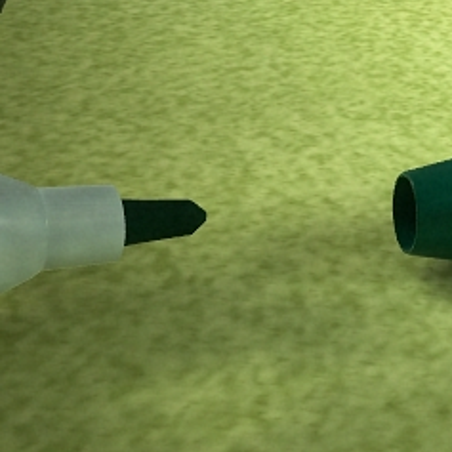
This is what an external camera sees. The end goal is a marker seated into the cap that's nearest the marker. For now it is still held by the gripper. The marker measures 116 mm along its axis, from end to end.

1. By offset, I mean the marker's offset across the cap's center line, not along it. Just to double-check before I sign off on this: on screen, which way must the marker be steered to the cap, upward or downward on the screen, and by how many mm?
Downward, 1.6 mm
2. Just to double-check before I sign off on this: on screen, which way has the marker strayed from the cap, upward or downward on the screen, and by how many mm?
Upward, 1.6 mm
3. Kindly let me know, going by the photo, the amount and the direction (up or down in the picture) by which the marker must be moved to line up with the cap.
Down, 1.6 mm
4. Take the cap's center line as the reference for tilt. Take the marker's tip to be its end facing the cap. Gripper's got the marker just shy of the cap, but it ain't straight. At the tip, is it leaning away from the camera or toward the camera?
Away
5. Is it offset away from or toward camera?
Toward
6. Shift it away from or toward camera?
Away
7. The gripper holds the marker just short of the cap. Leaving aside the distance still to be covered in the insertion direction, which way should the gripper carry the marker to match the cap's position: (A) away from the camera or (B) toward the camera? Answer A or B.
A
